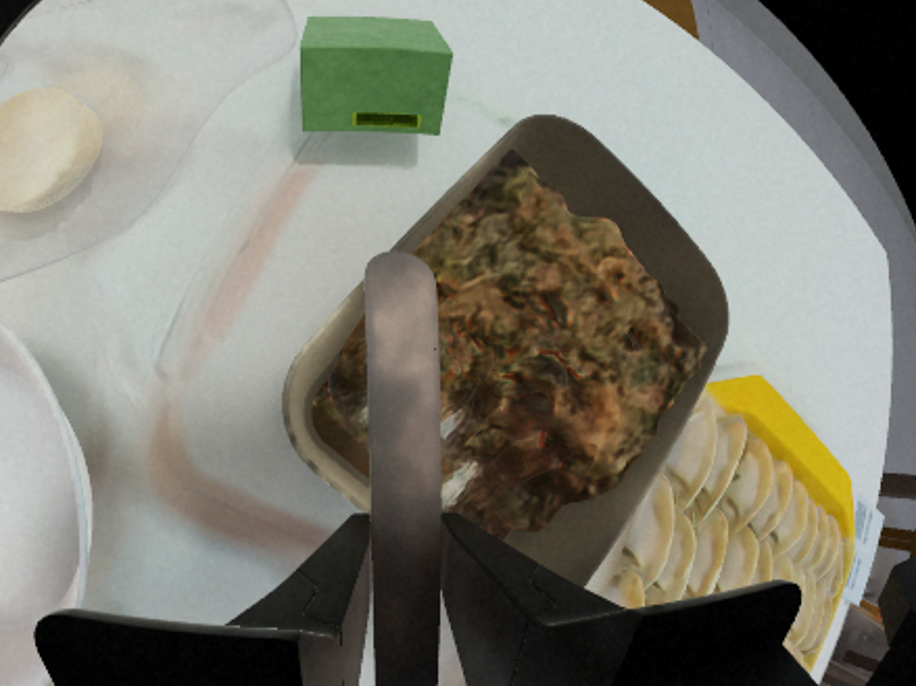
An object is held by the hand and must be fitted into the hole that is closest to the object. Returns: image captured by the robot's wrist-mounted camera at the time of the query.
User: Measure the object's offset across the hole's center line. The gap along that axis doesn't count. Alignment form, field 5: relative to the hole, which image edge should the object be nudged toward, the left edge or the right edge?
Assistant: Right edge
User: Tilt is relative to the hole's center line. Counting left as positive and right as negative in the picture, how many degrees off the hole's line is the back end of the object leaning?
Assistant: 4°
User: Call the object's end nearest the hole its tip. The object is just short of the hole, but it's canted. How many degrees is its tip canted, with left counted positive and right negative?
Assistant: -4°
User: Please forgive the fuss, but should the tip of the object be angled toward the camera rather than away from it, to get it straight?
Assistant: No
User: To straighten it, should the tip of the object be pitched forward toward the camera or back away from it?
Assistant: The tip should be pitched back away from the camera.
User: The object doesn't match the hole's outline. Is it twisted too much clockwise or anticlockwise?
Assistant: clockwise
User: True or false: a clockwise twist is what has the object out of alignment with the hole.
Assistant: True
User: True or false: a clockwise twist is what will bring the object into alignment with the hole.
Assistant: False
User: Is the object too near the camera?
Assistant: No
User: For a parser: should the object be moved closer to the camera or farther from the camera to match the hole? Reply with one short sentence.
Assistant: It should be moved closer to the camera.
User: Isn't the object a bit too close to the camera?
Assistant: No
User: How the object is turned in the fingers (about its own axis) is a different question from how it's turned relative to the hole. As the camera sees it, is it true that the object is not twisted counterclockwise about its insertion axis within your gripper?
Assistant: Yes
